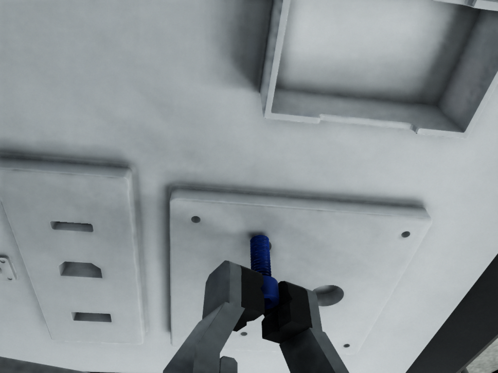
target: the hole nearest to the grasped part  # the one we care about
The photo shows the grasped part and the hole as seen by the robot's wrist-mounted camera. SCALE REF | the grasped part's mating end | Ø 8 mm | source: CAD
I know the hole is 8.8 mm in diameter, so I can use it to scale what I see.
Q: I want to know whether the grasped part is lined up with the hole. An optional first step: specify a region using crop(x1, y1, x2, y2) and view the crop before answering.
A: crop(190, 190, 300, 300)
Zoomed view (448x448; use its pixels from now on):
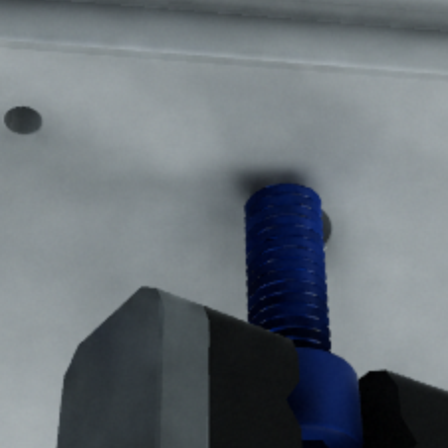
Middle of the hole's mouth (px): (289, 230)
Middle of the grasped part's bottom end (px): (282, 204)
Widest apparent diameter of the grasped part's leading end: 77 px
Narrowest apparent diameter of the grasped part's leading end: 45 px
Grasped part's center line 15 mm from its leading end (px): (288, 330)
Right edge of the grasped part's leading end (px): (321, 202)
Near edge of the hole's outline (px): (287, 201)
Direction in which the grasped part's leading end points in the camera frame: [-0.02, -0.72, 0.69]
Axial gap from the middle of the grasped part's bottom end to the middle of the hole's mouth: 1.5 mm
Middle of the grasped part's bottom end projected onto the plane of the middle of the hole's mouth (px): (282, 194)
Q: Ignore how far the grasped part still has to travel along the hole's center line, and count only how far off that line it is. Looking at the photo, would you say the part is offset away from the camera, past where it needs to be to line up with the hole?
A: No
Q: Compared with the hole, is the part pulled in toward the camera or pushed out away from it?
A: Pulled in
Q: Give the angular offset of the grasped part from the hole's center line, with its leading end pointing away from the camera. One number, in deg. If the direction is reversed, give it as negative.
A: -9
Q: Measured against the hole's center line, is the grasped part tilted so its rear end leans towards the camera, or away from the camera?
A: Away
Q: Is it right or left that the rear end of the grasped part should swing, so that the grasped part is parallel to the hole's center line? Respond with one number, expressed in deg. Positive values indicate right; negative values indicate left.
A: 1
